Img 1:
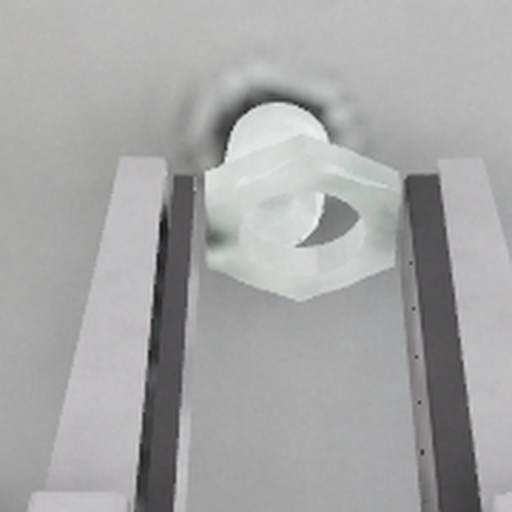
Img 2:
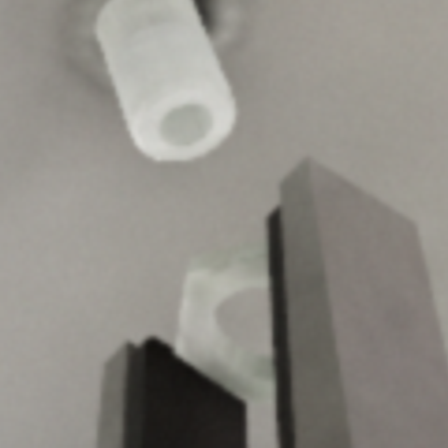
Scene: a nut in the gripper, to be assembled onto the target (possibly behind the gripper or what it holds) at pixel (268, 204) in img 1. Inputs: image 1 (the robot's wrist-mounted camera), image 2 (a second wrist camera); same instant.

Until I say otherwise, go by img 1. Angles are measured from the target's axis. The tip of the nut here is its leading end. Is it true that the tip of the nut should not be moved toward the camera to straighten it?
Yes

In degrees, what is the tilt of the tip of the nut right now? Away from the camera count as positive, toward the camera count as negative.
-25°

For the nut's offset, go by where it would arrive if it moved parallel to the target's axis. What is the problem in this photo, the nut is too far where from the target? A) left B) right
B

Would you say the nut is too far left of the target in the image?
No

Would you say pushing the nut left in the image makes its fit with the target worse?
No

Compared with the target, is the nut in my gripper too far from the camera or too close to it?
It's too close to the camera.

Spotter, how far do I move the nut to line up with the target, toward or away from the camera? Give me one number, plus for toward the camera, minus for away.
-7.9 mm

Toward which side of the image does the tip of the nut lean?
Left
